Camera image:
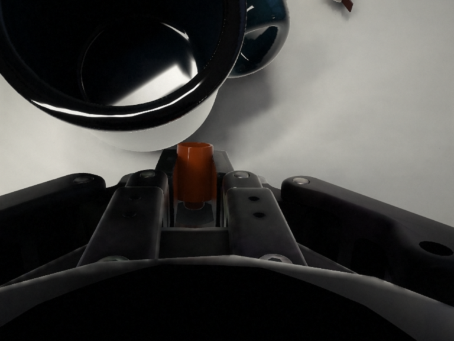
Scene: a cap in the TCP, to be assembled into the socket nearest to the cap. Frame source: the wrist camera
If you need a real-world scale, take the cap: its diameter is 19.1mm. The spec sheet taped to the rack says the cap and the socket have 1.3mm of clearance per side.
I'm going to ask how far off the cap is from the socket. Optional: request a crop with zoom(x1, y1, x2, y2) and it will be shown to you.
zoom(120, 130, 240, 250)
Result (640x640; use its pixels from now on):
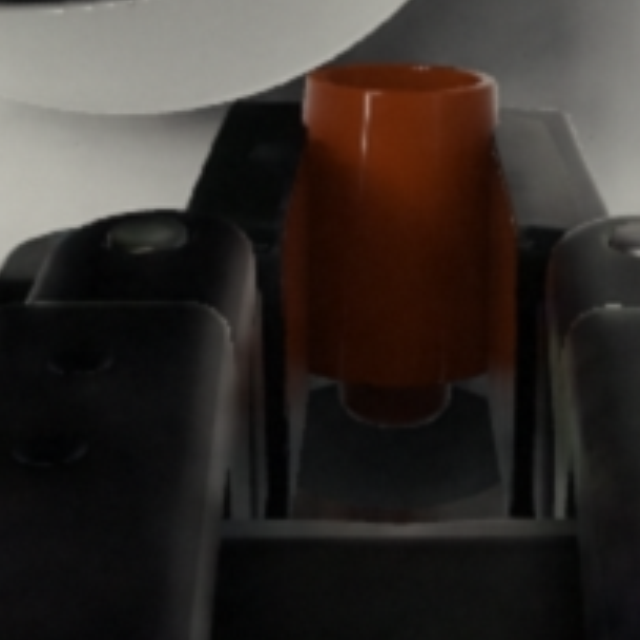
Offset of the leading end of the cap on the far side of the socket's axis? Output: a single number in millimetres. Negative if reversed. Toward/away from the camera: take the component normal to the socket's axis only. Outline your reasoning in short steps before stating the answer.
Leading end at (394,413), socket at (393,438)
Gap along the axis ≈ 1.6 mm
Pushed straight in, it lands at (393,429)
Its miss has a component of 9.2 px further from the camera
Scale that way ≈ 5.99 px/mm
Offset = 9.2 / 5.99 = 1.5 mm
Answer: 1.5
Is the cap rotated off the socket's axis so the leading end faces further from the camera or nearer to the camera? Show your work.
Leading end at (394,413)
20 mm back along its center line: (399,180)
If it were straight, that would be at (401,193)
The difference has a component of 16.2 px further from the camera
At about 4.65 px/mm, that's 16.2 / 4.65 = 3.5 mm
Its tail end leans asin(3.5 / 20) = 10° that way, so its leading end points nearer to the camera
Answer: Nearer
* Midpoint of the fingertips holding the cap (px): (397,222)
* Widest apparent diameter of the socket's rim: 259 px
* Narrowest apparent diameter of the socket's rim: 131 px
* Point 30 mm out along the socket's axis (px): (404,99)
